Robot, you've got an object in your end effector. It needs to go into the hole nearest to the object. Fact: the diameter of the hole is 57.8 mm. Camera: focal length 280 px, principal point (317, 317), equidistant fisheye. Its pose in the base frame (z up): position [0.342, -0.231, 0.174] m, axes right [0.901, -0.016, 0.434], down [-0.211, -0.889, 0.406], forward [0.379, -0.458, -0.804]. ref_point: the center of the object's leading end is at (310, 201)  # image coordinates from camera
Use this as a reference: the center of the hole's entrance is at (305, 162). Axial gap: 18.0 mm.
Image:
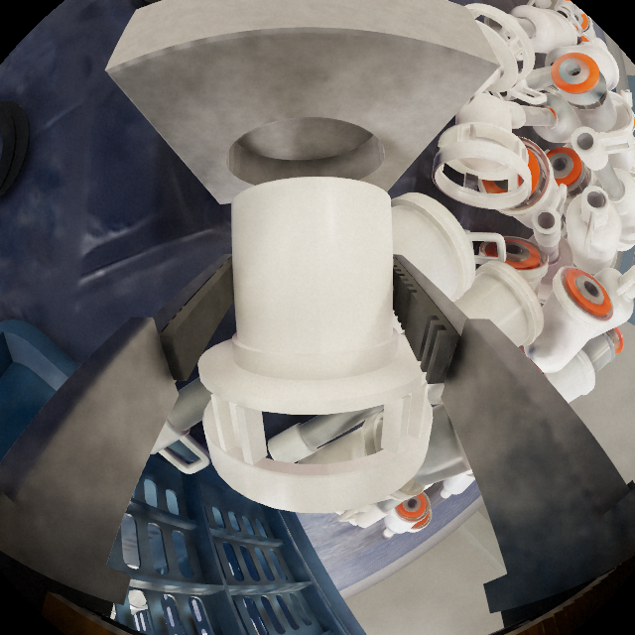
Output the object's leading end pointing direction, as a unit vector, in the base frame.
[0.12, 0.95, -0.28]
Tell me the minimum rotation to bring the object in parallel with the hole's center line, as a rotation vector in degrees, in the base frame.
[-5, 0, -1]
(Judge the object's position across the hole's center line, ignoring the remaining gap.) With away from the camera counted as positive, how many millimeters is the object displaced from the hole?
-5.7 mm
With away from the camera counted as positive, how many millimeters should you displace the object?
5.7 mm
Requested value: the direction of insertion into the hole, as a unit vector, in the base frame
[0.14, 0.92, -0.36]
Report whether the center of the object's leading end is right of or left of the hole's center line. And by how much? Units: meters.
Right, 0.0012 m
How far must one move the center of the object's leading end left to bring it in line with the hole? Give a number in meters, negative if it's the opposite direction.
0.0012
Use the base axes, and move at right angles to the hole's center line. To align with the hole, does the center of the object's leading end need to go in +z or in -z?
-z
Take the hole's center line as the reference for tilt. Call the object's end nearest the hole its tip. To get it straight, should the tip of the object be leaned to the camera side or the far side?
Lean it 5.2° to the far side.
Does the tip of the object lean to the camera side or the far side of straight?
It leans to the camera side, by 5.2°.
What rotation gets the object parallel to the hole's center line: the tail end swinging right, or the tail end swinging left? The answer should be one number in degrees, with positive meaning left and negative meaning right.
-1.2
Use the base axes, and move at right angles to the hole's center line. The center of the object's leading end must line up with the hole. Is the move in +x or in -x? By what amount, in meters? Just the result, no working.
+x, 0.0011 m
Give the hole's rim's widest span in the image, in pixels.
159 px
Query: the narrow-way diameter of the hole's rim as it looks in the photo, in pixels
72 px
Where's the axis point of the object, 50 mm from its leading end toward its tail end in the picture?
(315, 349)
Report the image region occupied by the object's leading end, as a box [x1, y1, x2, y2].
[231, 175, 389, 216]
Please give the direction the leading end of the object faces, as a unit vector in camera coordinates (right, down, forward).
[-0.03, -0.99, -0.17]
